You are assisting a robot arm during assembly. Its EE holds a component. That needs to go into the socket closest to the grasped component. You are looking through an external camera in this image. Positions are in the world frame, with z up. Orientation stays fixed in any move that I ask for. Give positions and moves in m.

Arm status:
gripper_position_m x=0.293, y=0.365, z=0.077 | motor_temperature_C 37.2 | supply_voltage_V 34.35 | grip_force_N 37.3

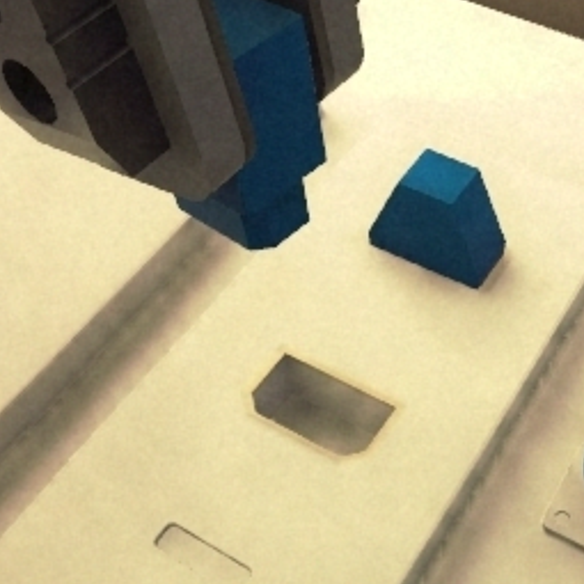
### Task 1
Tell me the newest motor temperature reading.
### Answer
37.2 C

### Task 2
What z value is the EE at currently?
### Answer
0.077 m

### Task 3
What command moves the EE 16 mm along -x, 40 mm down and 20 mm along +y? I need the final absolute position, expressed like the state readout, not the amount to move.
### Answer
x=0.277, y=0.385, z=0.037
